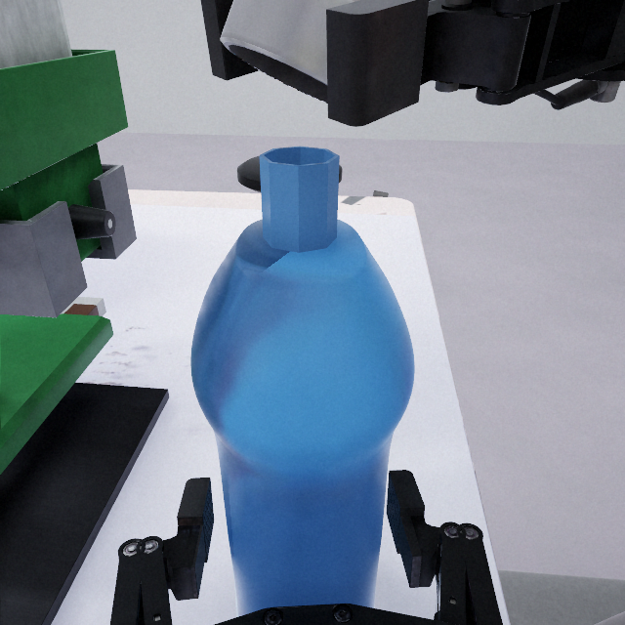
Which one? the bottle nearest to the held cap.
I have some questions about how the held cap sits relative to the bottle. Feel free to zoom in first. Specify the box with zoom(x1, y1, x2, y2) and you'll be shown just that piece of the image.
zoom(200, 0, 440, 240)
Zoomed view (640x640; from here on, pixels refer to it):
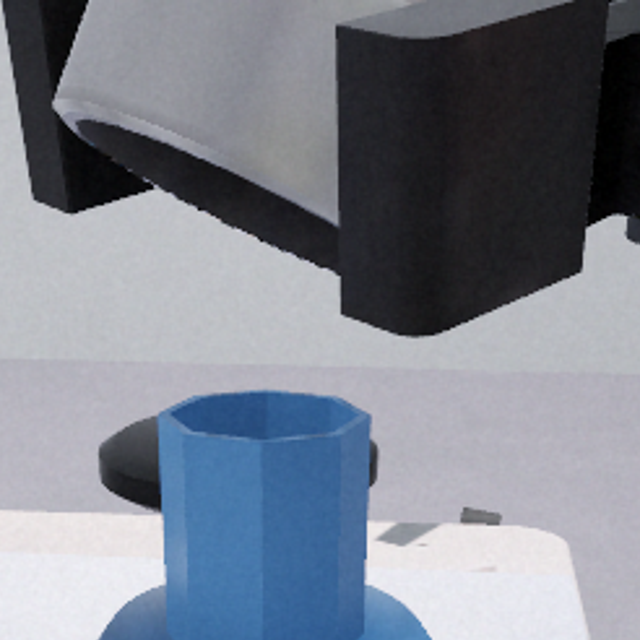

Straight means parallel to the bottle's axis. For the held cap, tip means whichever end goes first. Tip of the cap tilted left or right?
Left

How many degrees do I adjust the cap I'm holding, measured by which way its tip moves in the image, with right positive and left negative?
24°

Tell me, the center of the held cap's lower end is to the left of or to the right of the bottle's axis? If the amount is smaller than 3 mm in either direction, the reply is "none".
none

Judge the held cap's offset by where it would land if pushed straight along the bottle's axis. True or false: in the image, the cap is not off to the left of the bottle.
False

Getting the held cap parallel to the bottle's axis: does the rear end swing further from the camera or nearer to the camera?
Nearer

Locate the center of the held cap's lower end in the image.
[252, 212]

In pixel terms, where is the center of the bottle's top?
[263, 414]

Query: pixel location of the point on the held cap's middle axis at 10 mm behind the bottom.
[303, 83]

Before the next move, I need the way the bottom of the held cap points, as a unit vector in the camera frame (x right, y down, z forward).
[-0.40, 0.88, 0.25]

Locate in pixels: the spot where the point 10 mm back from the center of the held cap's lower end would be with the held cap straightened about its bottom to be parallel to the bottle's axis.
[250, 67]

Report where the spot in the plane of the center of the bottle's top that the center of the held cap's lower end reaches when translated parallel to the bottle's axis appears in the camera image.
[254, 418]

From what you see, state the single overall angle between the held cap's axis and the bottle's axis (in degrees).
28 deg
